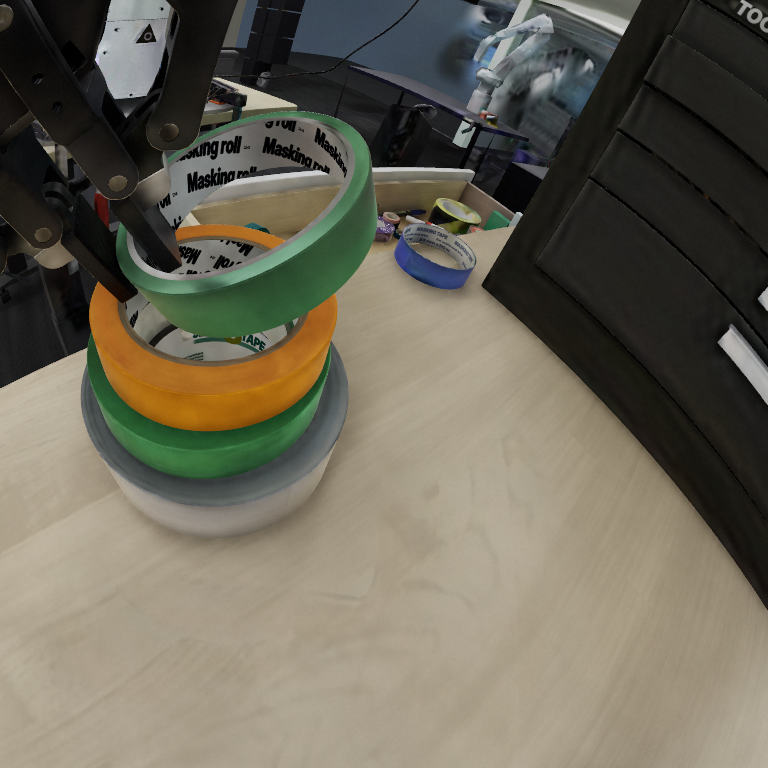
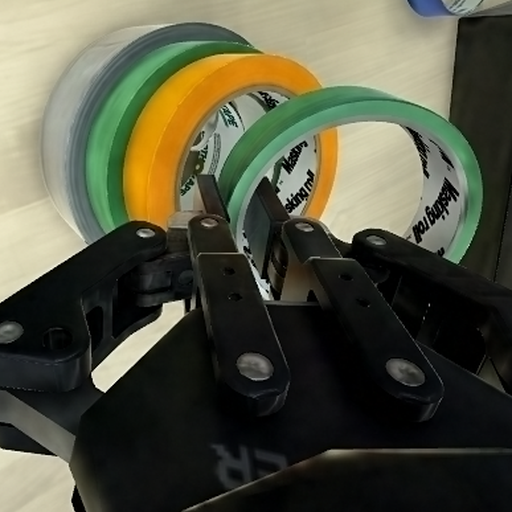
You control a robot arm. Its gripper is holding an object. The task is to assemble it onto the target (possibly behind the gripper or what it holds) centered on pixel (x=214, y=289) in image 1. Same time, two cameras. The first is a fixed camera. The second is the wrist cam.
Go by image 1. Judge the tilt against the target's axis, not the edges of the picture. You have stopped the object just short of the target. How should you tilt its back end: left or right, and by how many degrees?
Right, 25°
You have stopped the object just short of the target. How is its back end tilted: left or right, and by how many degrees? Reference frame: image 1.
Left, 25°
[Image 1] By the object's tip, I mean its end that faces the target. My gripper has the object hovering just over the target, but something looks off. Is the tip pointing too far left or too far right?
Too far right.
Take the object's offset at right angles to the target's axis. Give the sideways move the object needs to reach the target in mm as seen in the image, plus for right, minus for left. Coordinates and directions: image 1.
-14 mm
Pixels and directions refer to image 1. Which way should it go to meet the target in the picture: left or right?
Left
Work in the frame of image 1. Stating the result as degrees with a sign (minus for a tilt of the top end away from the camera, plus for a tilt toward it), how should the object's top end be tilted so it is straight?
-13°
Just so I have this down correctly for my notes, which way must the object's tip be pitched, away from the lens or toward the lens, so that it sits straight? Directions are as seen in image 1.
Toward
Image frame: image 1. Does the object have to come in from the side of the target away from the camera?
Yes
